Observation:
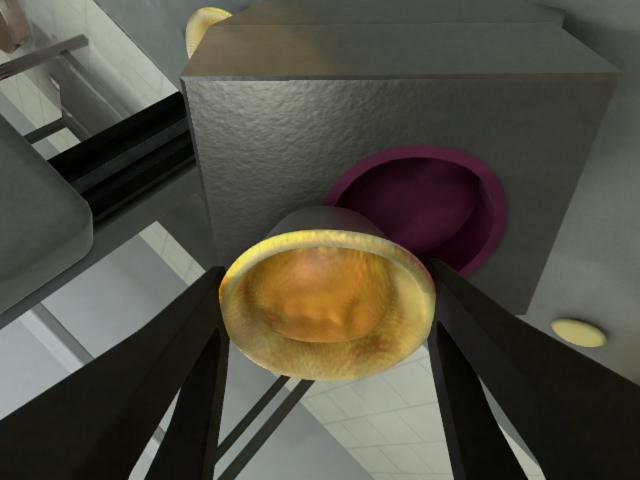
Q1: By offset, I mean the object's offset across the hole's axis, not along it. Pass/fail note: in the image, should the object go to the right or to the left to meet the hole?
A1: To the right
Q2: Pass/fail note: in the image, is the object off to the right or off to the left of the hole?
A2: Off to the left
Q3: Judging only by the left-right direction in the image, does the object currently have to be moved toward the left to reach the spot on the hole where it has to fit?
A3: No
